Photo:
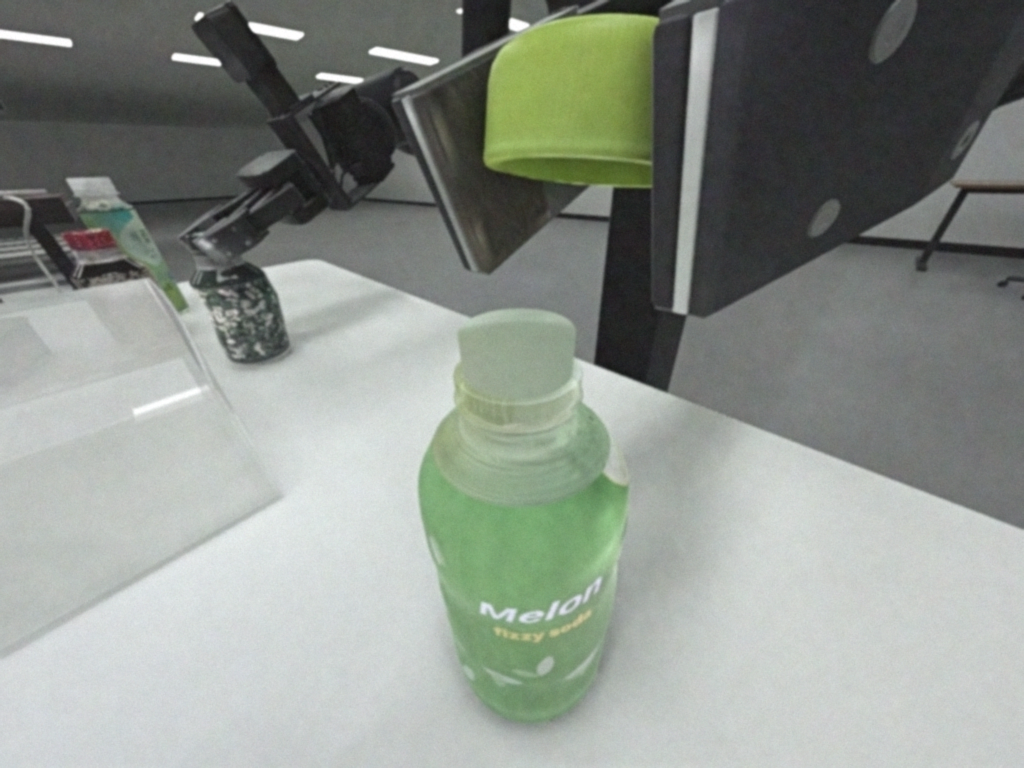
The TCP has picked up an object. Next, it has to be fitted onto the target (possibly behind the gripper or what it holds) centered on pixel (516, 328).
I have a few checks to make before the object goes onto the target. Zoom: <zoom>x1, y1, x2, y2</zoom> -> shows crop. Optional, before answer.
<zoom>350, 0, 880, 530</zoom>
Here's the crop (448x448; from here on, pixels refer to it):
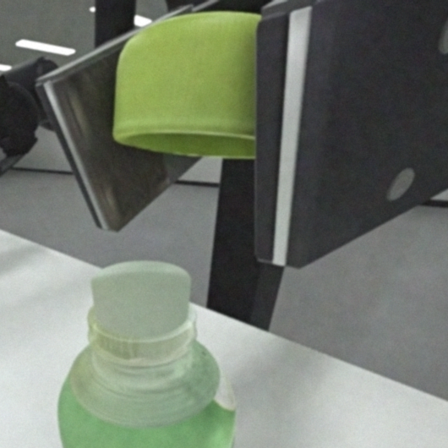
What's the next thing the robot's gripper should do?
Swing the object's top 6° to the left and 7° nearer to the camera, pivoting on its bottom. Move the object 12 mm to the left and 12 mm further from the camera. Then push it straight on.
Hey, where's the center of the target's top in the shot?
(140, 278)
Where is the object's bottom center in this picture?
(203, 147)
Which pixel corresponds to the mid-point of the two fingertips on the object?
(159, 168)
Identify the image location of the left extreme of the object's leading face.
(114, 139)
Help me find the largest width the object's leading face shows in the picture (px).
191 px
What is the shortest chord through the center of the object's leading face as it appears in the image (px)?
25 px
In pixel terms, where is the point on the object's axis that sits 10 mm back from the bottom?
(215, 72)
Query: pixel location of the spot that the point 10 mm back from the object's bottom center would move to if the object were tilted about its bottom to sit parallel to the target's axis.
(209, 70)
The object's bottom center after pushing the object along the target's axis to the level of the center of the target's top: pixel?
(191, 299)
